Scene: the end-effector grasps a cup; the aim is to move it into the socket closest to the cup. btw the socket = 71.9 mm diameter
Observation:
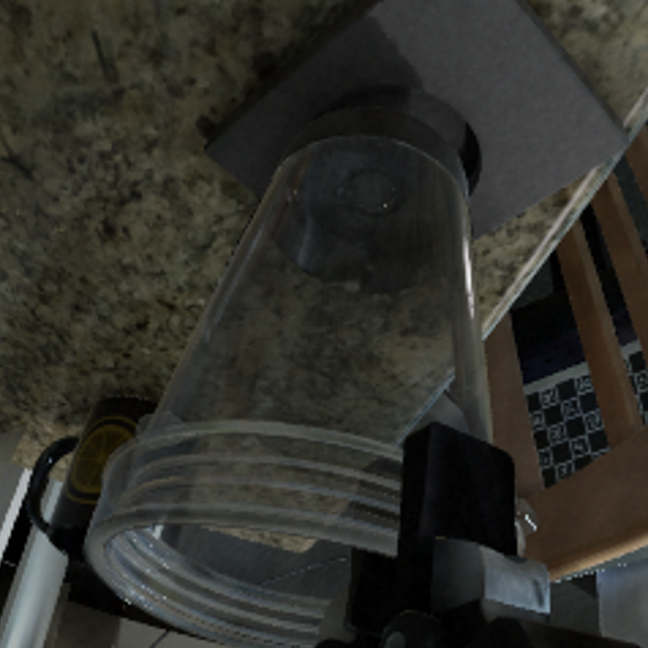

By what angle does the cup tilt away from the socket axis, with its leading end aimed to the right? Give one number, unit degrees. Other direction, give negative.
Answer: 2

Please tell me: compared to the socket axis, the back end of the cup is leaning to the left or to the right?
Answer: left

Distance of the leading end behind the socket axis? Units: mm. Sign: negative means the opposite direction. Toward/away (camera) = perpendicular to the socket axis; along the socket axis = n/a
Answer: -6

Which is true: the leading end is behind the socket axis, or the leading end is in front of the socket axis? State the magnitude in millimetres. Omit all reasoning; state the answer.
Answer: in front, 6 mm

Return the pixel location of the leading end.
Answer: [373, 182]

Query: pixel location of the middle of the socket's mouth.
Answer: [390, 164]

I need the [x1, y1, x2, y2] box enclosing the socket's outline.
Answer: [300, 85, 480, 232]

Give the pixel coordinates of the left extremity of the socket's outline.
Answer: [300, 154]

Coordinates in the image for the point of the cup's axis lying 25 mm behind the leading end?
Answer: [365, 227]

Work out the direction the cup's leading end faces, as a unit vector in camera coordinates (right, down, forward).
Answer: [0.11, -0.65, 0.75]

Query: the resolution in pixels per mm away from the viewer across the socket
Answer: 2.0

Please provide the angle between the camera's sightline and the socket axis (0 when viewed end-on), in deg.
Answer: 36°

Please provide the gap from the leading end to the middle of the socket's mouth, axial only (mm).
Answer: 21 mm

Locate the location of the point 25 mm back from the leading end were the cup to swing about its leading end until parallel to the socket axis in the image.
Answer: [367, 226]

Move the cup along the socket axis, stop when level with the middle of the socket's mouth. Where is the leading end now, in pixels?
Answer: [377, 150]
